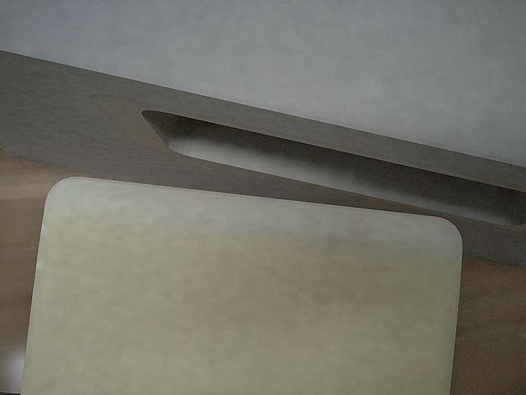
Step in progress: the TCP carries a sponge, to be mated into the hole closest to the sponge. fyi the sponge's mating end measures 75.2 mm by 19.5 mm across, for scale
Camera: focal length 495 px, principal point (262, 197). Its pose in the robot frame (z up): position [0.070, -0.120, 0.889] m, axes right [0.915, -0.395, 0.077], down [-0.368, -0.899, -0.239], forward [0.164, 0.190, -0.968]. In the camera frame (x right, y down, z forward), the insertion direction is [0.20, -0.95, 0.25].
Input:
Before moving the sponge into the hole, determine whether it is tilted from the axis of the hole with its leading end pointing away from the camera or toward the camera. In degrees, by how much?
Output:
12° toward

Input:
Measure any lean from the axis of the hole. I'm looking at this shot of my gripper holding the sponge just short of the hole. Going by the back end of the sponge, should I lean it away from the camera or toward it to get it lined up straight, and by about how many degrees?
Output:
Toward the camera, 12°

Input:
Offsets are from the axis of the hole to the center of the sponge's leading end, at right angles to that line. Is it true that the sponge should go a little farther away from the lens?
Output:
Yes

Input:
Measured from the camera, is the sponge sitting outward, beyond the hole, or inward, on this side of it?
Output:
Inward

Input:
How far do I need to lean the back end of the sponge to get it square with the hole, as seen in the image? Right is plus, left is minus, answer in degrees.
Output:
-5°

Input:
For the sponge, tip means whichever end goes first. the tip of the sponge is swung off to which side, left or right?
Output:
left

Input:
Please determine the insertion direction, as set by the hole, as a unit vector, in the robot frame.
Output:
[0.57, 0.82, 0.00]

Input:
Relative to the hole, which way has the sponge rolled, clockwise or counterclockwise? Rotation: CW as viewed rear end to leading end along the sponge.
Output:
Clockwise

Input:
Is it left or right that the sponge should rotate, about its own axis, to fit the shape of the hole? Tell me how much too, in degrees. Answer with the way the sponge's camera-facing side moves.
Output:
2° left

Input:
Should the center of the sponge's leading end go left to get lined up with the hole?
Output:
No

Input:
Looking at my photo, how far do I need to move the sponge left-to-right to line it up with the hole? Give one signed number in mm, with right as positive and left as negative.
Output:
+13.6 mm

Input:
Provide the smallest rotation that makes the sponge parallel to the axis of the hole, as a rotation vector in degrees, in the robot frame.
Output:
[-9, 6, -6]

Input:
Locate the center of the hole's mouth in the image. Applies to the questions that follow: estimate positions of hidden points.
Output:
(348, 174)

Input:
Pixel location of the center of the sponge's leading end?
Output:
(268, 198)

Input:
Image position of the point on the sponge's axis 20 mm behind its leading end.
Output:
(257, 306)

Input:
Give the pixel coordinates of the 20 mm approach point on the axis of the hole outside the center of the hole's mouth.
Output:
(330, 278)

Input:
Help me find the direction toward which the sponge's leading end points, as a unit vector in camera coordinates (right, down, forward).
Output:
[0.11, -0.99, 0.05]

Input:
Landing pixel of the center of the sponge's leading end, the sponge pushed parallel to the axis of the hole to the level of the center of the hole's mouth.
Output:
(277, 159)

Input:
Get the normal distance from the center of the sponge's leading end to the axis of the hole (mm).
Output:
13.7
